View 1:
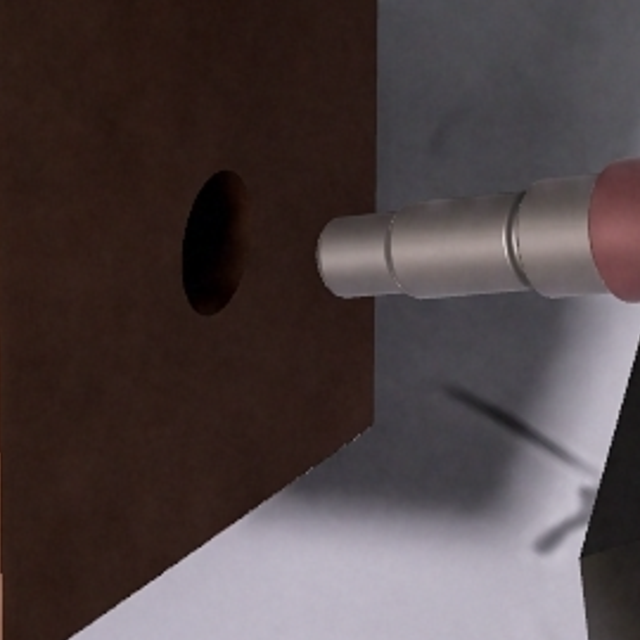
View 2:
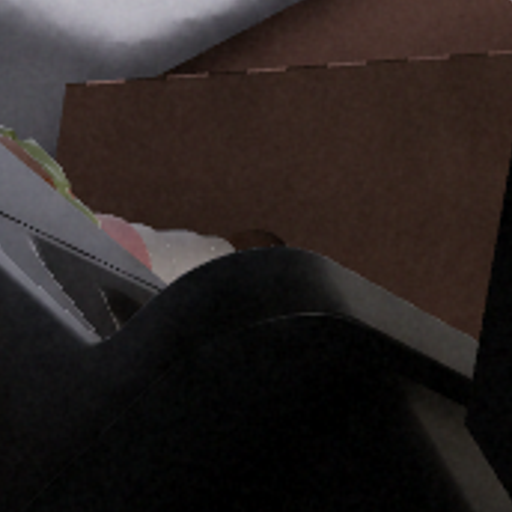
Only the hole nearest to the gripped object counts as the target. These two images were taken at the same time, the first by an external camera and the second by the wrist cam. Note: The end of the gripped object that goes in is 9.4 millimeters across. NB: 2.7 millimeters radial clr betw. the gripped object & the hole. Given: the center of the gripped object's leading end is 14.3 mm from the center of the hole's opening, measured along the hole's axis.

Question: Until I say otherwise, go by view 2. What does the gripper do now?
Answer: Tilt the gripped object's tail end 11° up in the image and 11° away from the camera, pivoting on its leading end. Move the gripped object 3 mm away from the camera. Then slide it straight in.
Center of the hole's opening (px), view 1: [217, 243]
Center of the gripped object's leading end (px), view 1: [334, 258]
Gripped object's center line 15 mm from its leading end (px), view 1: [463, 246]
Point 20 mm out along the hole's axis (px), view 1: [398, 273]
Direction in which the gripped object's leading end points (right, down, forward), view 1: [-0.81, 0.05, 0.59]
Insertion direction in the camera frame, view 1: [-0.88, -0.17, 0.44]
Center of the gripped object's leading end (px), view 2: [214, 265]
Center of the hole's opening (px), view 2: [248, 280]
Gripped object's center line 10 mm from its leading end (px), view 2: [183, 267]
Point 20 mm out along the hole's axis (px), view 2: [179, 244]
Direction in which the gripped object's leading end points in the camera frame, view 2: [0.38, 0.13, 0.91]
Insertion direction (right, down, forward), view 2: [0.46, 0.38, 0.81]
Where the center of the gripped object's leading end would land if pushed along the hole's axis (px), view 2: [262, 290]
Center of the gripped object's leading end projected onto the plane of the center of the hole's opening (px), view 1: [205, 236]
